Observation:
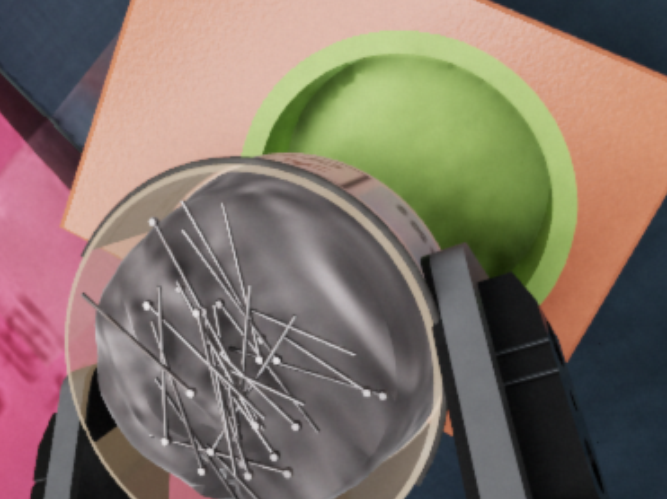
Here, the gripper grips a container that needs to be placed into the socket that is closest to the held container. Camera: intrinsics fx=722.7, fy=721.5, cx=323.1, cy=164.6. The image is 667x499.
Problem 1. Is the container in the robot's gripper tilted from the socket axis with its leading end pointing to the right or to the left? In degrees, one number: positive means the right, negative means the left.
+1
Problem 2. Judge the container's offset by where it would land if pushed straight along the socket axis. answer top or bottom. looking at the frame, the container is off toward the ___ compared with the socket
bottom
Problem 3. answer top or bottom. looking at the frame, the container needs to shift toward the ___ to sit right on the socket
top
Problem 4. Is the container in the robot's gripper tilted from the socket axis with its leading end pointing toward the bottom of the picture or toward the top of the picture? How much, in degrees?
7 degrees down
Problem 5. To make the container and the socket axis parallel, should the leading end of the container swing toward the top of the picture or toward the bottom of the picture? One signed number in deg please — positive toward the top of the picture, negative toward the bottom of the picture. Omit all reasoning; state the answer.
+7
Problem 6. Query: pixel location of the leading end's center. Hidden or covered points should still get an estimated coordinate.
(293, 317)
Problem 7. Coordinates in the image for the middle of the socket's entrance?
(396, 203)
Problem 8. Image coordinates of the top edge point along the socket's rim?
(400, 53)
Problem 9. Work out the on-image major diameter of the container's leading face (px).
334
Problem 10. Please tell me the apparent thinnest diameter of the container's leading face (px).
303
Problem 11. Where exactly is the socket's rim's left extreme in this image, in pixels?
(256, 193)
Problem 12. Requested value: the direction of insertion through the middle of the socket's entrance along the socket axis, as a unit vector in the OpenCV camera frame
[0.26, -0.20, 0.94]
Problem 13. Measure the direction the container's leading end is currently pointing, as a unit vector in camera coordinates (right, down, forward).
[0.28, -0.08, 0.96]
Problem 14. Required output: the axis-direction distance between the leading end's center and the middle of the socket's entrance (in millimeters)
30
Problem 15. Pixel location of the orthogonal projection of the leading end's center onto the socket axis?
(366, 248)
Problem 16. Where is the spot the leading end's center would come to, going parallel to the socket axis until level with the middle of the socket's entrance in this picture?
(336, 261)
